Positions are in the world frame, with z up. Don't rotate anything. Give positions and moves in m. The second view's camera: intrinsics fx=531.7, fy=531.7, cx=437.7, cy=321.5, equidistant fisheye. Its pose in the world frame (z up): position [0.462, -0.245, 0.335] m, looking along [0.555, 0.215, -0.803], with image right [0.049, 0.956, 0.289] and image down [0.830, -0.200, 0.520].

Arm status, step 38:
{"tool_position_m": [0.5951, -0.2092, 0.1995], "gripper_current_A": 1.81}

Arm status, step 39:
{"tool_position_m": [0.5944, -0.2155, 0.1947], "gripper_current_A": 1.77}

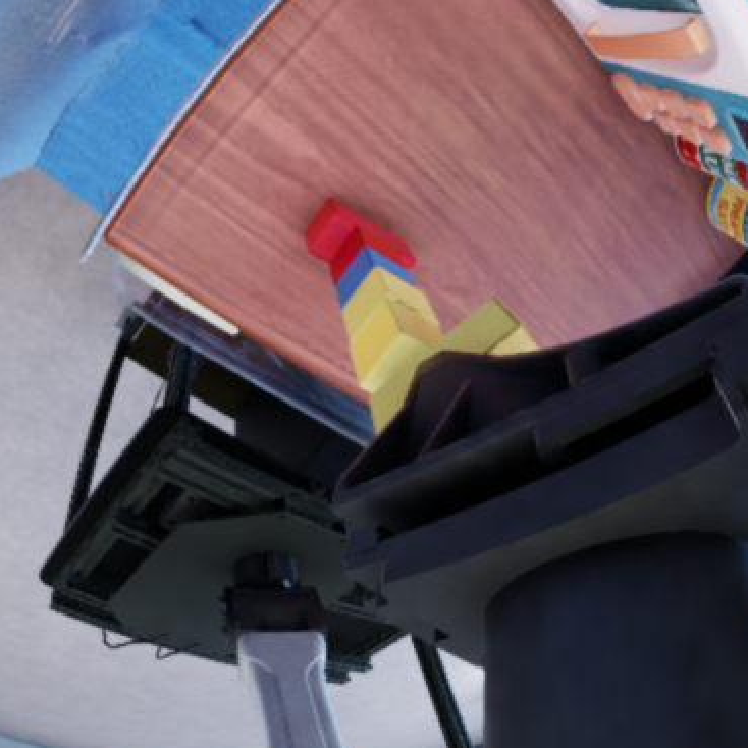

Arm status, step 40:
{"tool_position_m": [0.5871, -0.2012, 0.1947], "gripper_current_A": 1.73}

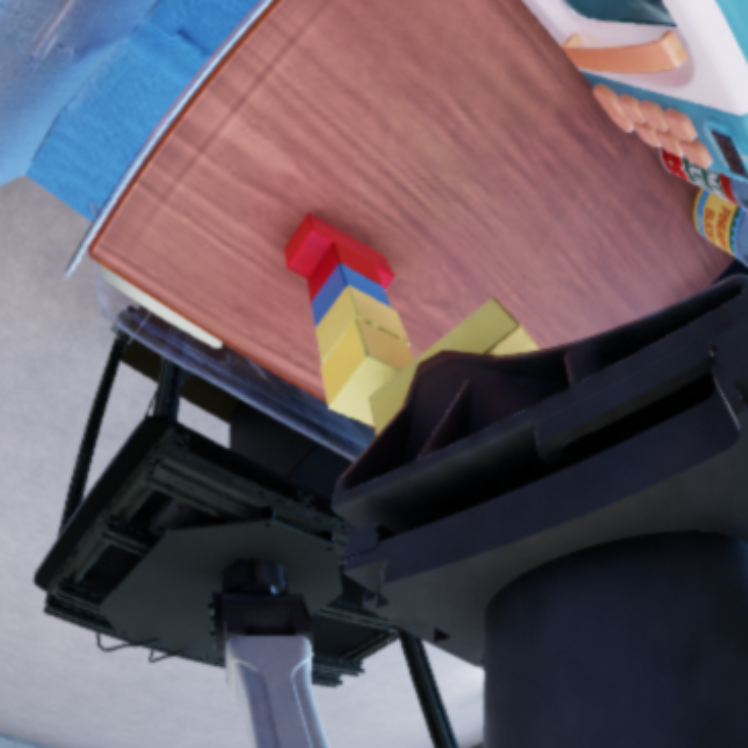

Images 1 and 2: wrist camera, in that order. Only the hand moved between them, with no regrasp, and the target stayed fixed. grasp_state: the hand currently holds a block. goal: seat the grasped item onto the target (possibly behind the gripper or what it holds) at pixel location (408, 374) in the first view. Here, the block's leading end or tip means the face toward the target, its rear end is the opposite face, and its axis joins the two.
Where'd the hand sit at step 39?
[0.5944, -0.2155, 0.1947]
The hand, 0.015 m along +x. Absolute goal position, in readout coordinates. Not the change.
[0.6021, -0.2012, 0.1947]
